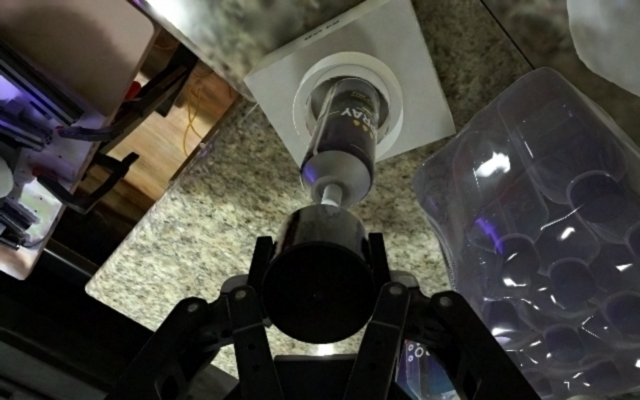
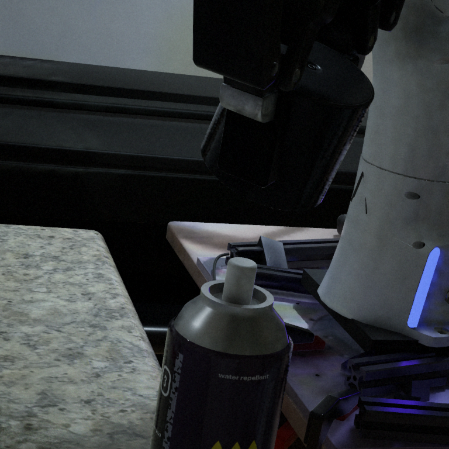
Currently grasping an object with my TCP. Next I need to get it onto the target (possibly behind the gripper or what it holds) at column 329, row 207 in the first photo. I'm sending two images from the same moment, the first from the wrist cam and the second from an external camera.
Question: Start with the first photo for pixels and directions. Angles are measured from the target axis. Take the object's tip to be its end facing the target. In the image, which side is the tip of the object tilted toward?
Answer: Left
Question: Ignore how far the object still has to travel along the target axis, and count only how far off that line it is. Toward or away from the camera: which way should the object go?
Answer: Away from the camera
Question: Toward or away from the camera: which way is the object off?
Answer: Toward the camera
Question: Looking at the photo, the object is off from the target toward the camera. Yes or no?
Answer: Yes
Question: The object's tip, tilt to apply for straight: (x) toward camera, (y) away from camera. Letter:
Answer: x
